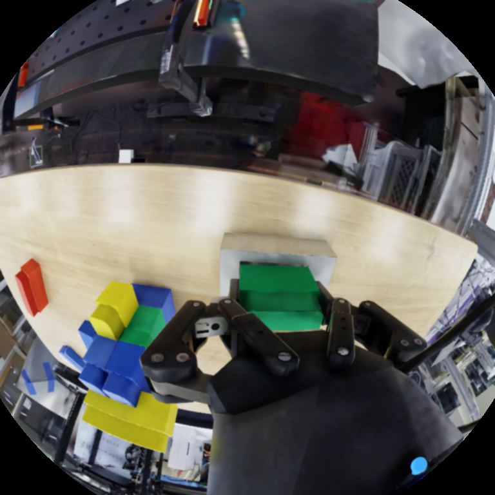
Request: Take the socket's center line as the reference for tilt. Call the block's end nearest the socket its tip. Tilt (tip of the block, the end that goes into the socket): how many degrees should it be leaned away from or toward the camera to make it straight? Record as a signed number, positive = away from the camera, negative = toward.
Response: -3°
